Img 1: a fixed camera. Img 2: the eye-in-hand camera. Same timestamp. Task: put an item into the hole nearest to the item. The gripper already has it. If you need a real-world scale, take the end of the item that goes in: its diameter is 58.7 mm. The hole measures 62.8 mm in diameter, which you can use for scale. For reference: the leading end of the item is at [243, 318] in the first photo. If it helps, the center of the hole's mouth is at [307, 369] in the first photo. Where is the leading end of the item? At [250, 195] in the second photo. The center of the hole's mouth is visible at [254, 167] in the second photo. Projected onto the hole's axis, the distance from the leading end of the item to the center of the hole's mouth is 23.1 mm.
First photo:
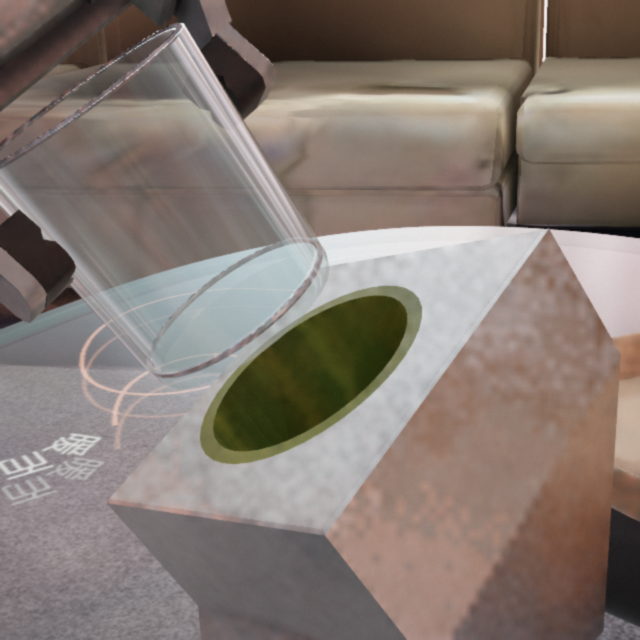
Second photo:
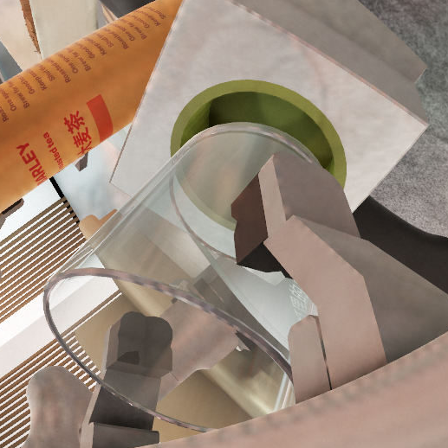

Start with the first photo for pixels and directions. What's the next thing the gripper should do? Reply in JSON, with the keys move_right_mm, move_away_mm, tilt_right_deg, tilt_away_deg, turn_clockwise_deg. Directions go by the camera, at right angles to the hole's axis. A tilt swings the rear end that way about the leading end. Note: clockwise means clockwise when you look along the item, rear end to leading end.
{"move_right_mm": 5.8, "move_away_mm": 0.6, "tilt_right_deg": 0, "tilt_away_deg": 0, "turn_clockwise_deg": 0}
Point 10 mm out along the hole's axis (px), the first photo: [287, 341]
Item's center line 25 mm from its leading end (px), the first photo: [188, 245]
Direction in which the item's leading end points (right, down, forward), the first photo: [0.54, 0.75, 0.38]
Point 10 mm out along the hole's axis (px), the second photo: [247, 181]
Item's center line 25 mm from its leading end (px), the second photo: [228, 243]
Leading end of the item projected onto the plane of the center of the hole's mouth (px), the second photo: [266, 161]
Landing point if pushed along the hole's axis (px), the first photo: [291, 382]
